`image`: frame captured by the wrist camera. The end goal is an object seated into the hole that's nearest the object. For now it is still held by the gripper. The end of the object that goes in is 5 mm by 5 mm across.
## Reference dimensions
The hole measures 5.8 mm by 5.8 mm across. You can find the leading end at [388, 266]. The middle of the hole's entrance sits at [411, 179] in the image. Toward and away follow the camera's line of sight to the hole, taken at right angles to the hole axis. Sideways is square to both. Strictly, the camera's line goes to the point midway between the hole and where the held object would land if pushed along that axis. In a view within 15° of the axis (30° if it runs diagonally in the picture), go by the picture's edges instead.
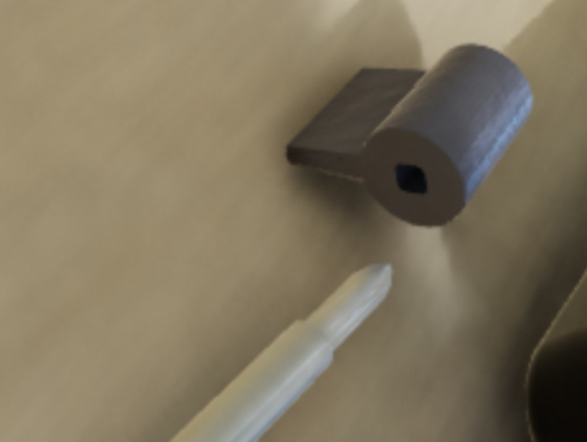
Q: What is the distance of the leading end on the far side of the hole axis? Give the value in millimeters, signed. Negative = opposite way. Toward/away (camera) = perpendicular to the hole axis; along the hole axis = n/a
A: 0.6
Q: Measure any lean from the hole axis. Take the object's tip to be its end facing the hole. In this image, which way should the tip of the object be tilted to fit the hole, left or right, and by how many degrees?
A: Left, 6 degrees
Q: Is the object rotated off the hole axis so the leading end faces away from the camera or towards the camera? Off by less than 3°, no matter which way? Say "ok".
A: ok
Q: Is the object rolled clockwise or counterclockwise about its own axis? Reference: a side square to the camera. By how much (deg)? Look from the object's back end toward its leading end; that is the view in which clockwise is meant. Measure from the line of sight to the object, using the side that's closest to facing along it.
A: Unclear from this view: probably between 37° clockwise and 8° clockwise. I'd look again from closer, or from another side.
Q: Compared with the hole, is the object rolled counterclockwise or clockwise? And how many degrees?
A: Hard to tell from this view: probably between 7° clockwise and 22° counterclockwise. A closer look or another angle would help.
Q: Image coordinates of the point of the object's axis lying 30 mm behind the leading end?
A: [278, 376]
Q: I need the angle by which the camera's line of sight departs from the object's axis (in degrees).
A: 47°
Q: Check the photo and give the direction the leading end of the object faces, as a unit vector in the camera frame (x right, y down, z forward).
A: [0.62, -0.35, 0.71]
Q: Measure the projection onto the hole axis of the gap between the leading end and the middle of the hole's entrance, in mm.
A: 18.3 mm
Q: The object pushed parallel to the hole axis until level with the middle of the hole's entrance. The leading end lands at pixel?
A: [436, 202]
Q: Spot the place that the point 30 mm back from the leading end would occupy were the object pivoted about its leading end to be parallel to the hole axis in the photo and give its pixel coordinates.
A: [293, 393]
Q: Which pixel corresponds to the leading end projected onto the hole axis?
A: [361, 240]
